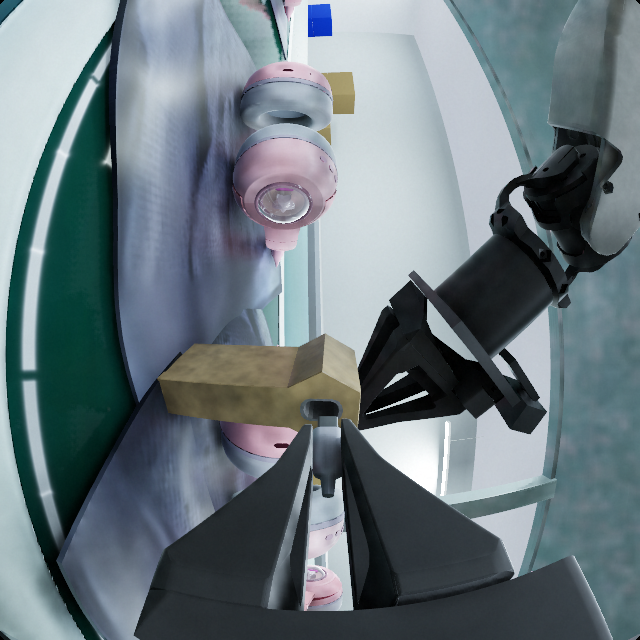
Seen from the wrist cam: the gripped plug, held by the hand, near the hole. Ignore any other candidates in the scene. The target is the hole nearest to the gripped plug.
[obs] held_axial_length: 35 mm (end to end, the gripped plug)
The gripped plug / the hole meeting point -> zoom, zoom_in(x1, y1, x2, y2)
zoom_in(250, 360, 420, 530)
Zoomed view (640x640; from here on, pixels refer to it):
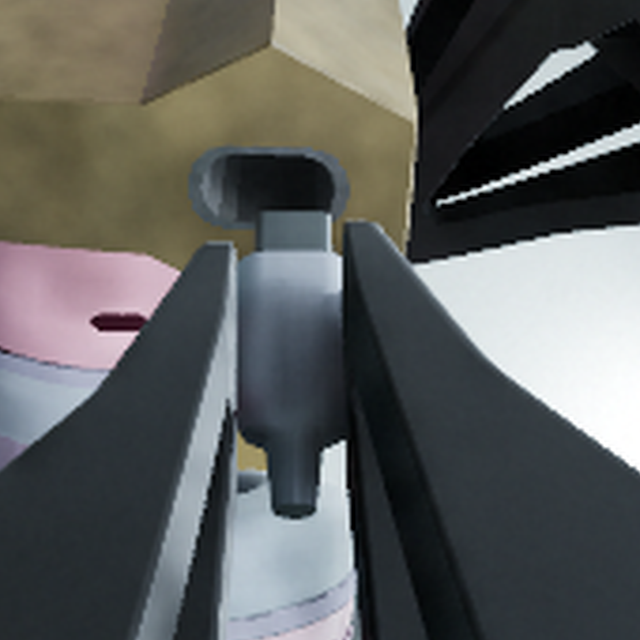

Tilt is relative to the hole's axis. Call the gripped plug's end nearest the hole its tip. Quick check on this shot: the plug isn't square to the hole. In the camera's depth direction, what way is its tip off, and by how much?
Toward the camera, 17°

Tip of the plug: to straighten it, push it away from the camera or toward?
Away

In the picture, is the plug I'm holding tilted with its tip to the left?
Yes

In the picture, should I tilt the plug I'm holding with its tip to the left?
No

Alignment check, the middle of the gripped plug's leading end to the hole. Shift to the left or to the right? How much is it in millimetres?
Left, 3 mm

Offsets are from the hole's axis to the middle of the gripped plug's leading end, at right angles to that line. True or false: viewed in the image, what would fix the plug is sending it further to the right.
False

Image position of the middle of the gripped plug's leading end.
[292, 218]

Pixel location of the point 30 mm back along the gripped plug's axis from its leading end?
[294, 468]

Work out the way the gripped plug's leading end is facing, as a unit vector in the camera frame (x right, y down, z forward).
[0.01, -0.57, 0.82]

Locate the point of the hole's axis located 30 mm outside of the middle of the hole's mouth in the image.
[255, 368]

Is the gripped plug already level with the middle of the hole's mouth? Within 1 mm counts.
No

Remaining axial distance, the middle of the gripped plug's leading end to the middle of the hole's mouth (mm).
6 mm

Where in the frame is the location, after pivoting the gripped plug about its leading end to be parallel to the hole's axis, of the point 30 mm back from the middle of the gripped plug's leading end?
[285, 411]

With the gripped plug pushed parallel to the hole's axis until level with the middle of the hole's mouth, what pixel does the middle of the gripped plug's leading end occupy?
[293, 189]

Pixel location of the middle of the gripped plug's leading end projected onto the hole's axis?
[266, 218]
